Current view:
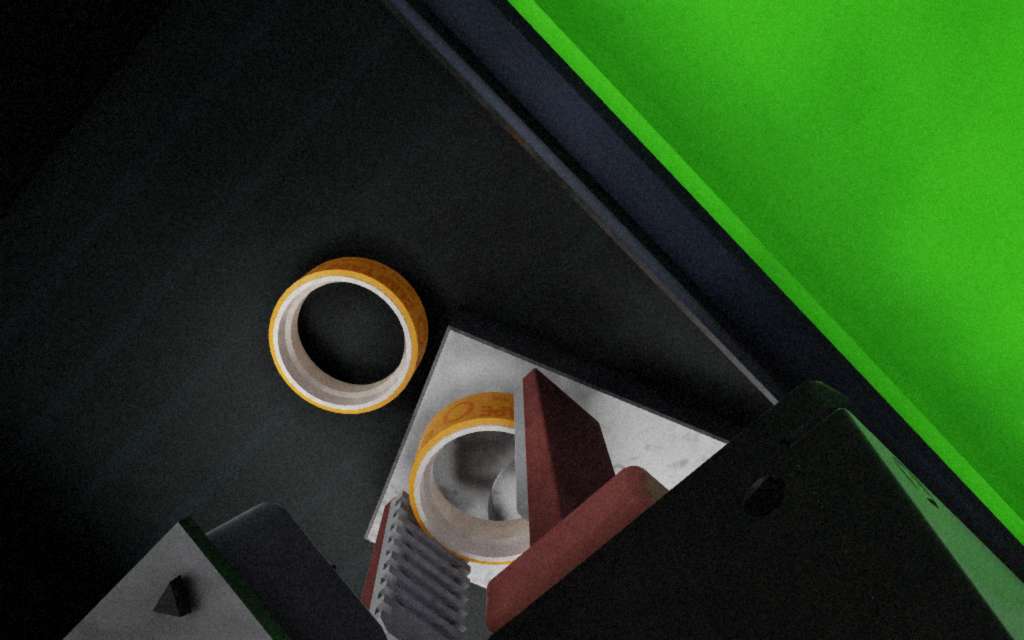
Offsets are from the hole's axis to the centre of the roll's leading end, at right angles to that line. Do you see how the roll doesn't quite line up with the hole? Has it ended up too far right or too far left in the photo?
It's ended up too far left.

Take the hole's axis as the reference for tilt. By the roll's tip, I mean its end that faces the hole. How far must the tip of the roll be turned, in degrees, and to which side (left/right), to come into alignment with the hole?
3 degrees, right

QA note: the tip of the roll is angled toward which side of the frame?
Left

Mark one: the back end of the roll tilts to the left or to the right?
right

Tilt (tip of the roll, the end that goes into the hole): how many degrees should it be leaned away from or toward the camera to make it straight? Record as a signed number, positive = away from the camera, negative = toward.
2°

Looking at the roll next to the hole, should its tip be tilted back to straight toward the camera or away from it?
Its tip should be tilted back away from the camera.

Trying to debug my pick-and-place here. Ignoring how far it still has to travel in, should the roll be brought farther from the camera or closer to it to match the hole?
Farther

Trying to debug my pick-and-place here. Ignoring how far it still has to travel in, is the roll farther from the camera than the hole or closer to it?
Closer
